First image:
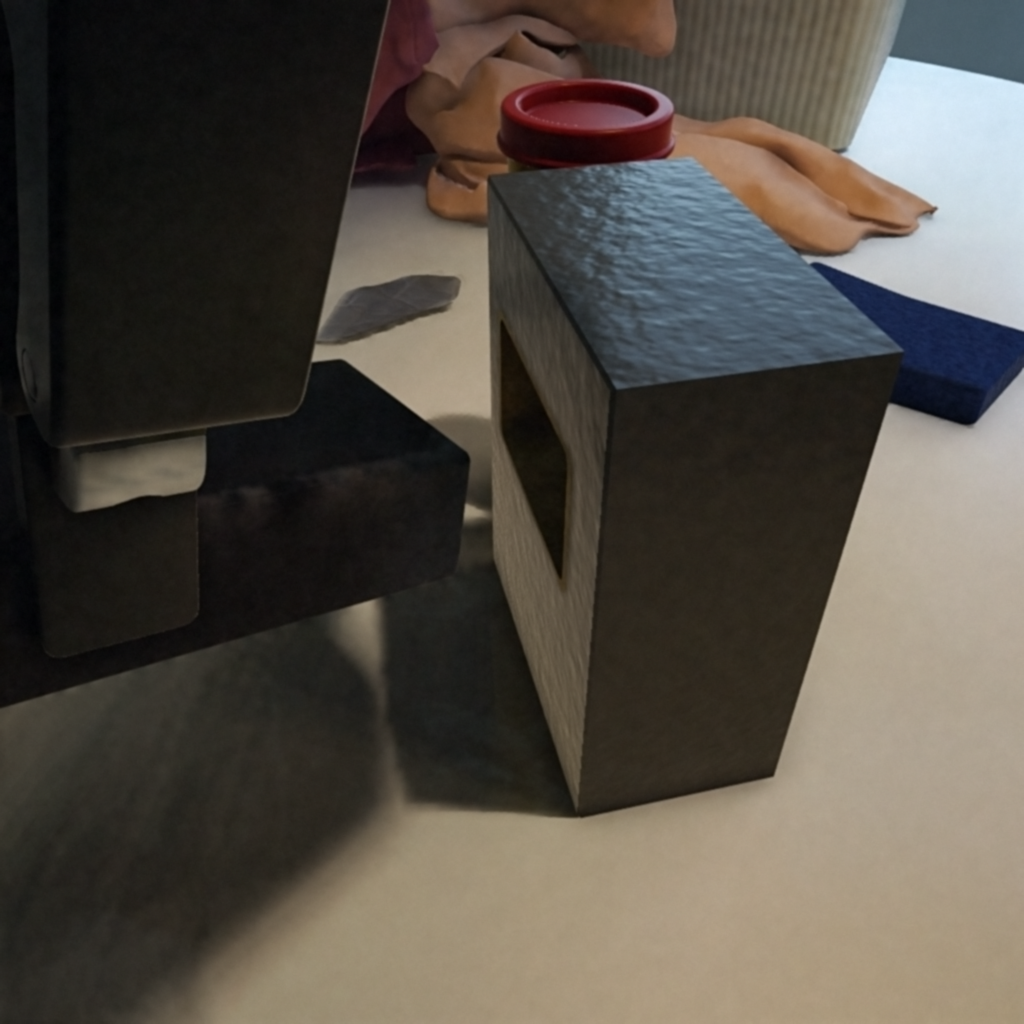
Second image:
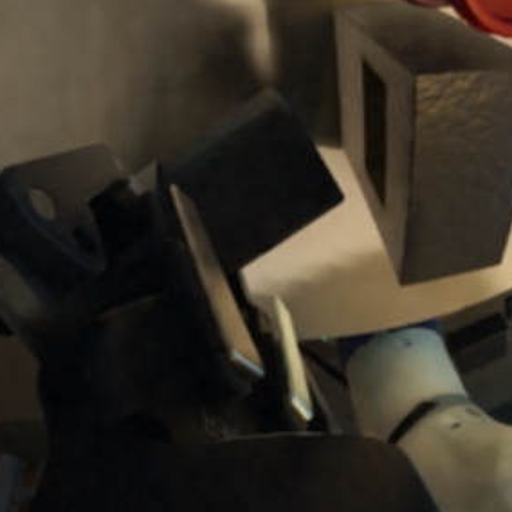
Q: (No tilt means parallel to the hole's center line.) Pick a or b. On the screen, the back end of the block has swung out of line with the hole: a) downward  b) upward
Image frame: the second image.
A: a

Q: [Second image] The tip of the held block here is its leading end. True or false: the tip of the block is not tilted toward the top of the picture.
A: False
